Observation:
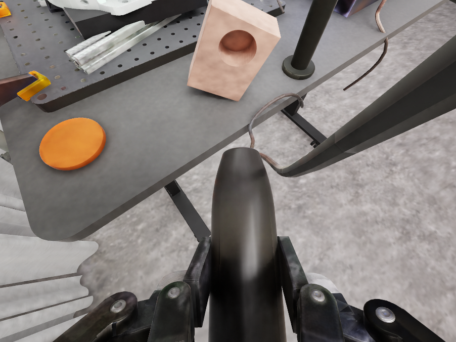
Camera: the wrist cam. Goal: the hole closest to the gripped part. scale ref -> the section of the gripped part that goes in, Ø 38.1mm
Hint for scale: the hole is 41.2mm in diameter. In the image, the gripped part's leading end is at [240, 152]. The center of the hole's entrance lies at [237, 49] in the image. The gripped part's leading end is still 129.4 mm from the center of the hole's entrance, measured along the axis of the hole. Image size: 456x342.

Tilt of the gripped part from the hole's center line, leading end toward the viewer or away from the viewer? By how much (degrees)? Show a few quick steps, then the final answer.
If it were straight, the gripped part would be seen about 61° from end-on
It's seen about 71° from end-on
Its back end leans 71 - 61 = 10° away from the viewer, so its leading end points toward the viewer
Final answer: 10 deg toward
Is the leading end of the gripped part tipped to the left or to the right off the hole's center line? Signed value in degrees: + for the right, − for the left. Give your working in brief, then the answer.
Leading end at [240, 152]
50 mm back along its center line: [243, 231]
If it were straight, that would be at [243, 230]
The difference has a component of 0.0 px to the left
At about 1.73 px/mm, that's 0.0 / 1.73 = 0.0 mm
Its back end leans asin(0.0 / 50) = 0° that way
Final answer: 0
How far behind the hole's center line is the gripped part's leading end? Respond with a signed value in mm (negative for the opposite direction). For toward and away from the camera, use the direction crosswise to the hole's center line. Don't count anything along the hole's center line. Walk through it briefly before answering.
Leading end at [240, 152], hole at [237, 49]
Gap along the axis ≈ 129.4 mm
Pushed straight in, it lands at [237, 42]
Its miss has a component of 7.1 px toward the viewer
Scale that way ≈ 0.91 px/mm
Offset = 7.1 / 0.91 = 7.8 mm
Final answer: -7.8
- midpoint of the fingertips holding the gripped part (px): [244, 251]
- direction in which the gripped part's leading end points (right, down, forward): [0.00, -0.93, 0.36]
